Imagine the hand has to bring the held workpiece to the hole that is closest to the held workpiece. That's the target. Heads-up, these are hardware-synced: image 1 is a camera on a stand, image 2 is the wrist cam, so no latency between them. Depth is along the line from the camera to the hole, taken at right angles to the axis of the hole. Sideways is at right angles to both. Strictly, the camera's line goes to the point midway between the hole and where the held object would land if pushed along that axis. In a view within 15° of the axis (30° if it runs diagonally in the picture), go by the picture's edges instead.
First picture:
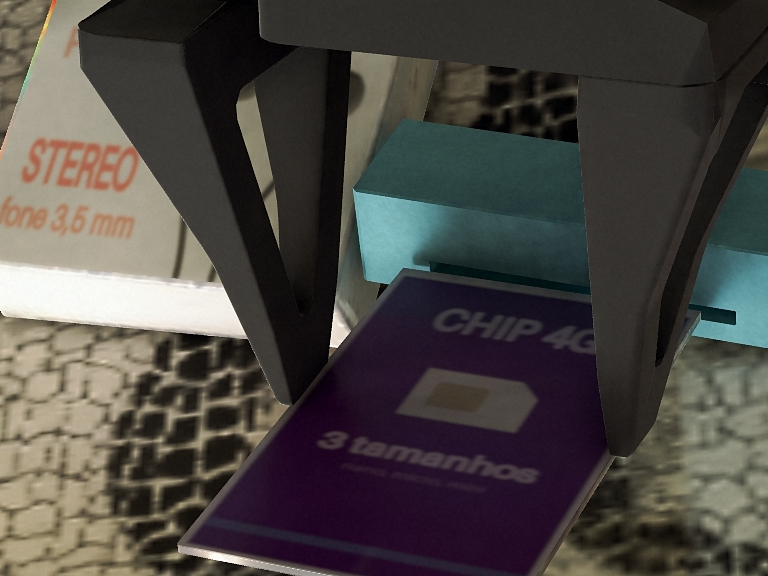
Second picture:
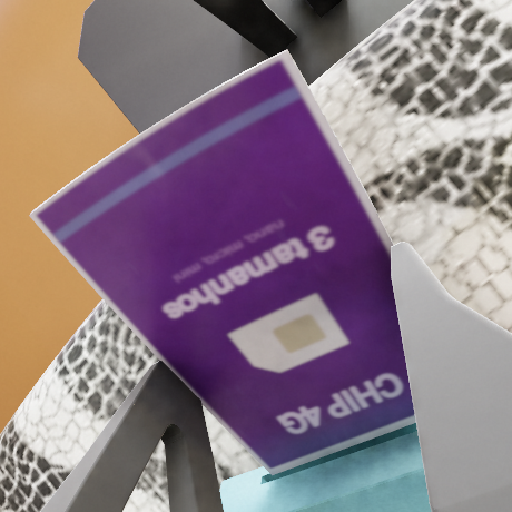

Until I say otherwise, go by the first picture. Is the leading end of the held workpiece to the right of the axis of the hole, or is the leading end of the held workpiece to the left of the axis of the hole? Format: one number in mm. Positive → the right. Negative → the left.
-5

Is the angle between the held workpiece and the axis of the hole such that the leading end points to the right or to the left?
Right

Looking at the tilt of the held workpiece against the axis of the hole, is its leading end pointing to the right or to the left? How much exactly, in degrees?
Right, 3°

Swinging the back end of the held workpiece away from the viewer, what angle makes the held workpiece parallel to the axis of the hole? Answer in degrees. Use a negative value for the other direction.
+6

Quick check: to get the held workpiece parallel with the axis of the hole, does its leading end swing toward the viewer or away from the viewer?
Toward

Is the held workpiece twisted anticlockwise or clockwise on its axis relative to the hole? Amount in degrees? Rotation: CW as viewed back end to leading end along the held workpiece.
Anticlockwise, 1°

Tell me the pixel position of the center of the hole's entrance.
(579, 292)

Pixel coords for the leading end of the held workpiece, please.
(549, 293)

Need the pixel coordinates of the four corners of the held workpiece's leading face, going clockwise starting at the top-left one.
(403, 267), (701, 311), (701, 320), (404, 276)

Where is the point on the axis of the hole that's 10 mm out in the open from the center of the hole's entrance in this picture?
(560, 325)

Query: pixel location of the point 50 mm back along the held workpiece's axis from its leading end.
(444, 439)

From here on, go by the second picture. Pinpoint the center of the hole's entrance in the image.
(354, 448)

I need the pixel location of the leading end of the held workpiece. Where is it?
(366, 437)

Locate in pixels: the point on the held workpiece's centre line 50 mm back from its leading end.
(262, 297)

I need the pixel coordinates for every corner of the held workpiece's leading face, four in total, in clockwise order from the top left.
(272, 470), (470, 396), (471, 402), (272, 475)

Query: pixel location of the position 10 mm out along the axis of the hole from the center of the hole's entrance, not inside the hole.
(337, 422)

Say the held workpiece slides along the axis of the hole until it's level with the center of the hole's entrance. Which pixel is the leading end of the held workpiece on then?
(371, 444)

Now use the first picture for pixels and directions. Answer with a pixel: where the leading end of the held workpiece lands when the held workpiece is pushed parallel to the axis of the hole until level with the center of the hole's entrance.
(554, 284)
